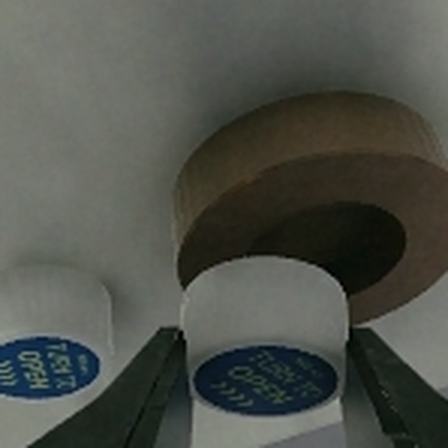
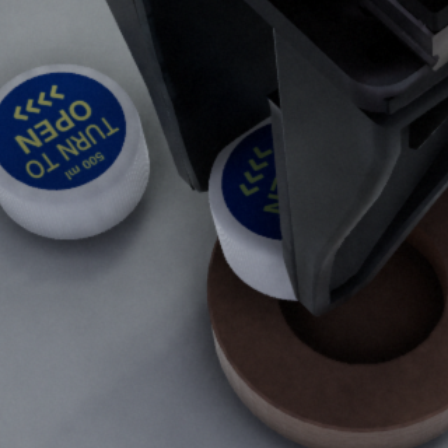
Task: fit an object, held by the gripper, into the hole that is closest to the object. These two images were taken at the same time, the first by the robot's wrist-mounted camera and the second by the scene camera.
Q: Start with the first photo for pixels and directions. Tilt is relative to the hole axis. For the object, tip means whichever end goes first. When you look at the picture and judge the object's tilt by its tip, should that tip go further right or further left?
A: The tip should go further left.
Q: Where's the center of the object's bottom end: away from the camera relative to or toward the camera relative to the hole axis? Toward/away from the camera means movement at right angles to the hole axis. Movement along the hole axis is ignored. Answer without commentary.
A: away
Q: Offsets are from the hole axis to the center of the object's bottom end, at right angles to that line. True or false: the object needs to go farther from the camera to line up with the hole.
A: False
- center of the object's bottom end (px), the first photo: (263, 304)
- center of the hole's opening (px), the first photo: (325, 257)
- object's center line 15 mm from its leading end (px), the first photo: (265, 378)
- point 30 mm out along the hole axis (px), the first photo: (365, 402)
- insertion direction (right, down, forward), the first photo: [-0.13, -0.73, 0.67]
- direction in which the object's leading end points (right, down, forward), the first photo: [0.02, -0.74, 0.67]
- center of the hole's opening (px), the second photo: (362, 284)
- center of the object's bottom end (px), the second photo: (304, 227)
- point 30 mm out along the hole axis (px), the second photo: (366, 212)
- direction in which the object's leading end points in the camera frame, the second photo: [0.03, 0.47, 0.88]
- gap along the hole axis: 7 mm
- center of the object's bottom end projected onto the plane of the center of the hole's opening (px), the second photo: (304, 242)
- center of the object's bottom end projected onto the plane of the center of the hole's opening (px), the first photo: (257, 275)
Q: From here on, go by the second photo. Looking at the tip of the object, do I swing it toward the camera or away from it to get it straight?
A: Away
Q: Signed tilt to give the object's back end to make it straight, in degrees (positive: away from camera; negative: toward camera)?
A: -7°
